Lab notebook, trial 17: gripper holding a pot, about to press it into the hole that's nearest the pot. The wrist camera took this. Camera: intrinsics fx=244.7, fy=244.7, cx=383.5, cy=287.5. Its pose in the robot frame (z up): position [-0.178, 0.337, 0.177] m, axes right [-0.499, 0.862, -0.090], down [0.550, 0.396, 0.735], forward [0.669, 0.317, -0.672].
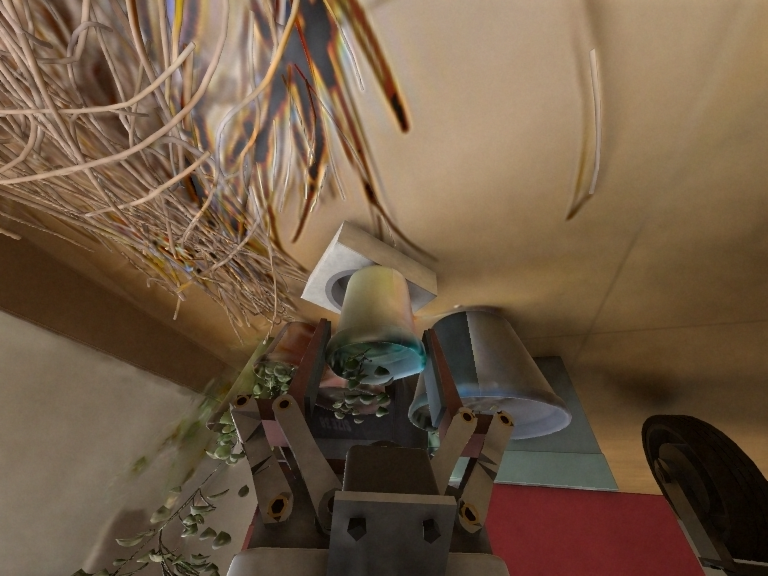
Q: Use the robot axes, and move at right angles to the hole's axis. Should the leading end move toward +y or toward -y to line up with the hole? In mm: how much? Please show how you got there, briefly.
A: Move to the right ≈ -12.6 mm, along [-0.36, 0.93, 0.00]
Move further from the camera ≈ 23.4 mm, along [0.93, 0.36, 0.00]
y: -12.6 × 0.93 + 23.4 × 0.36 = -3.3 mm
Final answer: -y, 3.3 mm

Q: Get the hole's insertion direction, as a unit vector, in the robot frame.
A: [0.00, 0.00, -1.00]

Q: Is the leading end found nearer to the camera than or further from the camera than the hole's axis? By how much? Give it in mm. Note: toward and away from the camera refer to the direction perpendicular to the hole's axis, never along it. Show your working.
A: Leading end at (377, 284), hole at (361, 296)
Gap along the axis ≈ 3.9 mm
Pushed straight in, it lands at (378, 281)
Its miss has a component of 17.2 px nearer to the camera
Scale that way ≈ 0.73 px/mm
Offset = 17.2 / 0.73 = 23.6 mm
Final answer: Nearer, 23.6 mm

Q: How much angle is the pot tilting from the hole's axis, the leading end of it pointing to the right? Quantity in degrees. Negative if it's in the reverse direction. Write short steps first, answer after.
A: Leading end at (377, 284)
50 mm back along its center line: (376, 335)
If it were straight, that would be at (370, 335)
The difference has a component of 6.0 px to the right
At about 1.38 px/mm, that's 6.0 / 1.38 = 4.3 mm
Its back end leans asin(4.3 / 50) = 5° that way, so its leading end points to the left
Final answer: -5

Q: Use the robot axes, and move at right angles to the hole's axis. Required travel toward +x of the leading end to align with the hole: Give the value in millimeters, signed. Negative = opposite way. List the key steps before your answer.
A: Move to the right ≈ -12.6 mm, along [-0.36, 0.93, 0.00]
Move further from the camera ≈ 23.4 mm, along [0.93, 0.36, 0.00]
x: -12.6 × -0.36 + 23.4 × 0.93 = 26.3 mm
Final answer: 26.3

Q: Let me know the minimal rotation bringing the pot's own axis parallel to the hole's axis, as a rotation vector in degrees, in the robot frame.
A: [5, 2, 0]

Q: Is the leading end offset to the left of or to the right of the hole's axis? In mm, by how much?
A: Right, 12.6 mm

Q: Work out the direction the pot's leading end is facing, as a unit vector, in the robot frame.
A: [0.04, -0.08, -1.00]
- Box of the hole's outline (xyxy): [331, 274, 392, 314]
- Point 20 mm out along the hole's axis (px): (358, 313)
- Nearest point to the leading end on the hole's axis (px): (360, 299)
